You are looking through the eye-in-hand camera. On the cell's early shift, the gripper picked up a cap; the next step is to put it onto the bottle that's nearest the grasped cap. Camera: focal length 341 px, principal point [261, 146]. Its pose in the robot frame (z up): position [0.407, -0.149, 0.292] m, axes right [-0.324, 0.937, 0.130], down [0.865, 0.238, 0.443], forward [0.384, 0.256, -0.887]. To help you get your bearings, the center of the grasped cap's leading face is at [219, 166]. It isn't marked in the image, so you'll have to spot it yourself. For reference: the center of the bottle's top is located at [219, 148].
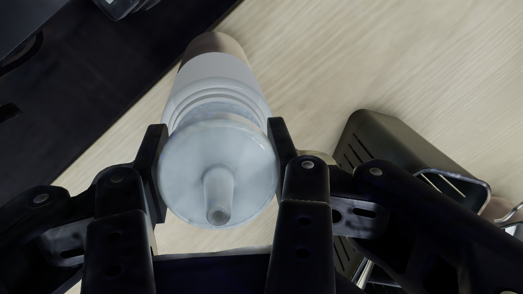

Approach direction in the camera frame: [-0.13, -0.44, 0.89]
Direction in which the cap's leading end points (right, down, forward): [-0.11, -0.33, 0.94]
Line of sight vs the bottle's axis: 26°
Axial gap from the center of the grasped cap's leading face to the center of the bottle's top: 14 mm
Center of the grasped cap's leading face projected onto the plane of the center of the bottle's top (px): [218, 148]
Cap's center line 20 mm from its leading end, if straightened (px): [220, 199]
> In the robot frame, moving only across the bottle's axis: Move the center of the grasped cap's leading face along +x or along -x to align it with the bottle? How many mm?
0 mm
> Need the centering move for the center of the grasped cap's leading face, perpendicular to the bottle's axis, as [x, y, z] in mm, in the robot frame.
[-0.3, 0.3, 0.0]
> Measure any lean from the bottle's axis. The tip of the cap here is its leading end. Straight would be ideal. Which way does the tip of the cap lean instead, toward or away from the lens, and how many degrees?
Away from the lens, 7°
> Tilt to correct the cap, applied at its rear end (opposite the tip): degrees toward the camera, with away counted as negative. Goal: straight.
-7°
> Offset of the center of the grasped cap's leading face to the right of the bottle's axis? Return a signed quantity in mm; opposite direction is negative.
0
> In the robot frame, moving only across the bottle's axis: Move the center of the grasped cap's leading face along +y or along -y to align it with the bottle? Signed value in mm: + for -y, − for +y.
0
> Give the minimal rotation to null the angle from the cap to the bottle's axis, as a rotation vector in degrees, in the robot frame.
[-3, 6, 0]
